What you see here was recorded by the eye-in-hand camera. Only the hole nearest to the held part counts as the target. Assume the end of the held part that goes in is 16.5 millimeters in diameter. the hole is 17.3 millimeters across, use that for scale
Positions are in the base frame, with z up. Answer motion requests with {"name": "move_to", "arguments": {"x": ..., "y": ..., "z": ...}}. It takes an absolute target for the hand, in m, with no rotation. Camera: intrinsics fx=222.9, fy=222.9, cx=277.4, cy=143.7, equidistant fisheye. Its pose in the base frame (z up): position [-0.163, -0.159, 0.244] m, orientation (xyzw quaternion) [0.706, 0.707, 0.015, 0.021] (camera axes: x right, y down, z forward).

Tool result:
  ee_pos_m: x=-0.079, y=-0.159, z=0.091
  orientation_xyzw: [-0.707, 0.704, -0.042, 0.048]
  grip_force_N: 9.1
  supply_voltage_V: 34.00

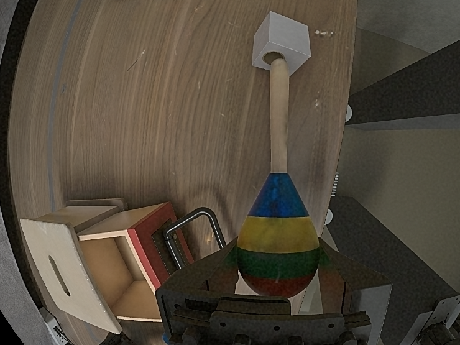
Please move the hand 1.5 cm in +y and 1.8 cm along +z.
{"name": "move_to", "arguments": {"x": -0.079, "y": -0.144, "z": 0.109}}
